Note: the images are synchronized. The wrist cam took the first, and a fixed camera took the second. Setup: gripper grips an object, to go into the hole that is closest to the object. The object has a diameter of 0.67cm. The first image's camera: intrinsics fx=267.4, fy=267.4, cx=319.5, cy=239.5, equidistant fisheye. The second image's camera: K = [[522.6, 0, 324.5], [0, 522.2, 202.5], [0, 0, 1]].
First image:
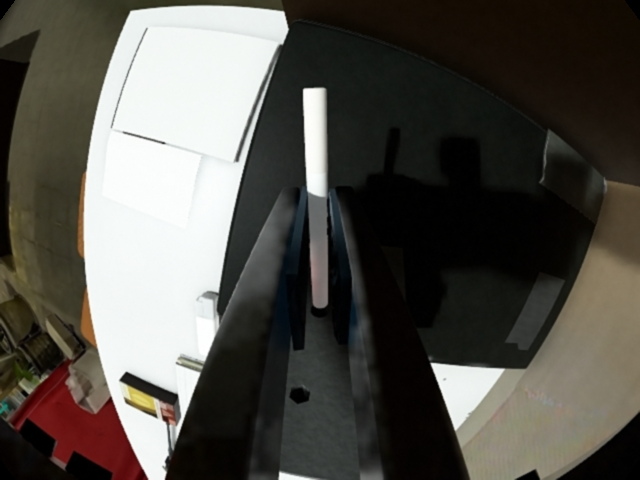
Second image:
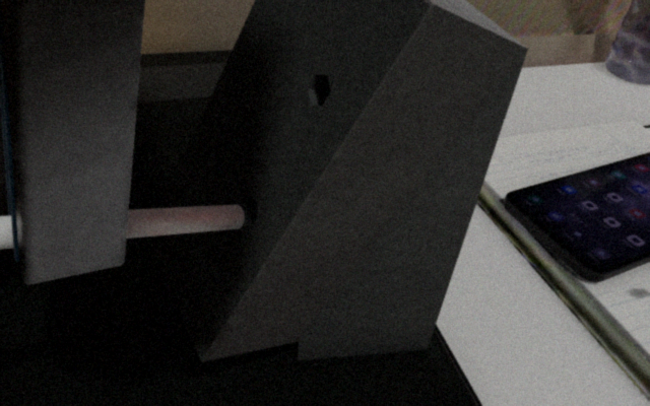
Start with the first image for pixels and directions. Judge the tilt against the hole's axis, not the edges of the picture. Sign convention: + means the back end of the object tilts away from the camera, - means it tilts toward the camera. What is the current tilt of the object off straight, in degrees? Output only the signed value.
+3.6
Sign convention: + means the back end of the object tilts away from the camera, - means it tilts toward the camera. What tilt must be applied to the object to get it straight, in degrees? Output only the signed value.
-3.6
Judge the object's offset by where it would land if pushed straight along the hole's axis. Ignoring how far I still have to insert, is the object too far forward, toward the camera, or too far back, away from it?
It's too far back.
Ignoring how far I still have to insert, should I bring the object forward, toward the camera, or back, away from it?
I should bring it forward.
